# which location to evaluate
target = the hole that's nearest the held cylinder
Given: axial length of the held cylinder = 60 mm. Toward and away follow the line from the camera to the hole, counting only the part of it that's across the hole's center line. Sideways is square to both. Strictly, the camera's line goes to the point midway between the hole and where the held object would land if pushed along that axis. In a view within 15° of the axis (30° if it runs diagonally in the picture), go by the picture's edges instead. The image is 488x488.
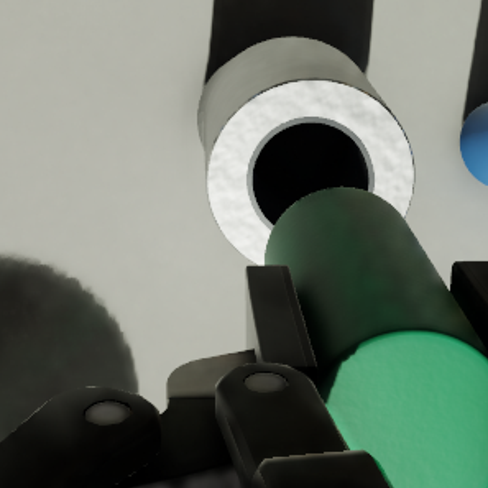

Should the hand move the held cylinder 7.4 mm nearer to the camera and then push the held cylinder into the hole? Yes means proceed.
No. That move goes the wrong way. Move the held cylinder 7.4 mm further from the camera. Then push it straight in.
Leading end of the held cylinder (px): (339, 260)
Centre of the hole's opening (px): (310, 181)
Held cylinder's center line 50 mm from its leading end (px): (392, 387)
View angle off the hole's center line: 19°
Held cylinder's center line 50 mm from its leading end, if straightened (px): (387, 394)
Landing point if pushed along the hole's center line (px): (301, 154)
